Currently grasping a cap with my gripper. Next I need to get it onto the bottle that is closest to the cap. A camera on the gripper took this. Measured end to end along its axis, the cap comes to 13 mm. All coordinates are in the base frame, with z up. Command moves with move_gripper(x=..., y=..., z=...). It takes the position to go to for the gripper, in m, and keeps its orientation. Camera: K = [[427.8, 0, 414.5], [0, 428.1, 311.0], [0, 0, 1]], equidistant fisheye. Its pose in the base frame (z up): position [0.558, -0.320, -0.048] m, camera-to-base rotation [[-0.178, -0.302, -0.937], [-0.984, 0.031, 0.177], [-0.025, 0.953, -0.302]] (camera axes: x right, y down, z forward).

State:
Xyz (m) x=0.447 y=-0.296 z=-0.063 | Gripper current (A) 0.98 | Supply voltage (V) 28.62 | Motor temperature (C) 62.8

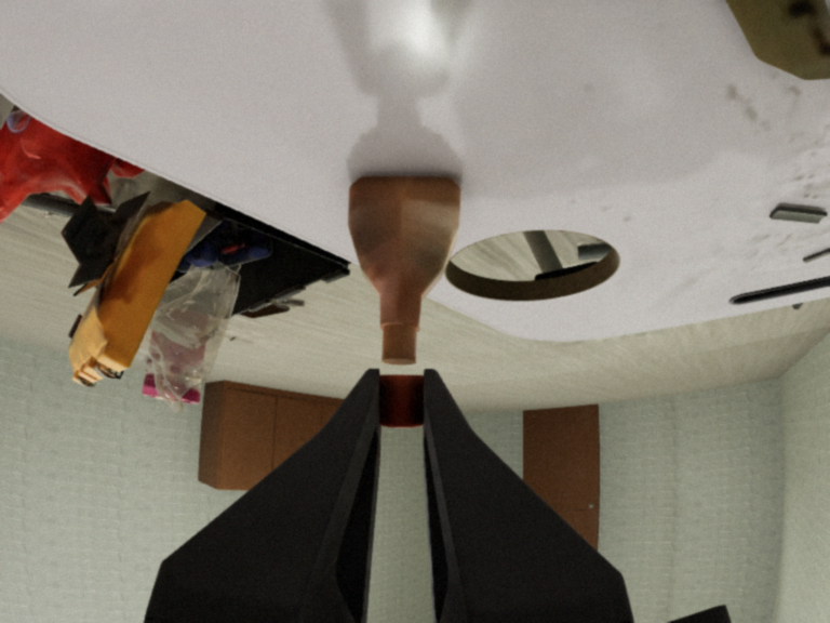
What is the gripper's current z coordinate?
-0.063
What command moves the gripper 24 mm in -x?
move_gripper(x=0.423, y=-0.296, z=-0.063)
